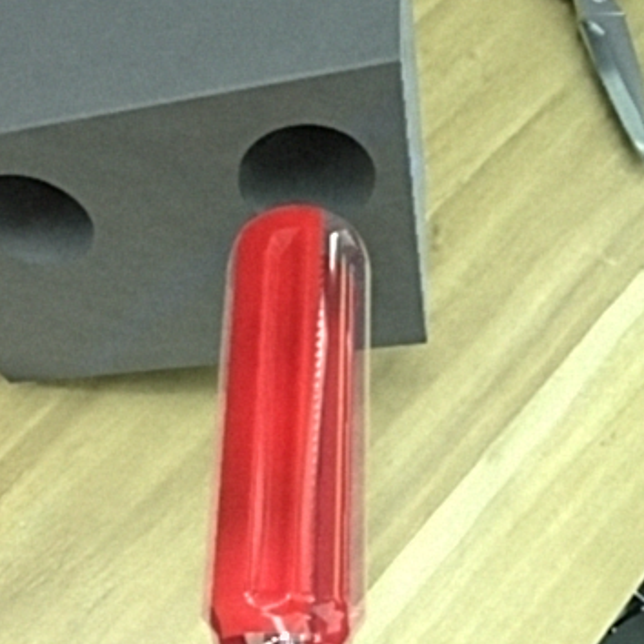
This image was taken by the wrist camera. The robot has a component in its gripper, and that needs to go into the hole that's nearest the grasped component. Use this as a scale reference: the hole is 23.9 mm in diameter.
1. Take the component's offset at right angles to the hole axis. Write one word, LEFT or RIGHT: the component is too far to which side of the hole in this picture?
LEFT
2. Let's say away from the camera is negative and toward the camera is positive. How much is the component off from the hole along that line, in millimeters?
+7.3 mm
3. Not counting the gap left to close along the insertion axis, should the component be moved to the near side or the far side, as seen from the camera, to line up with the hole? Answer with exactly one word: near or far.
far
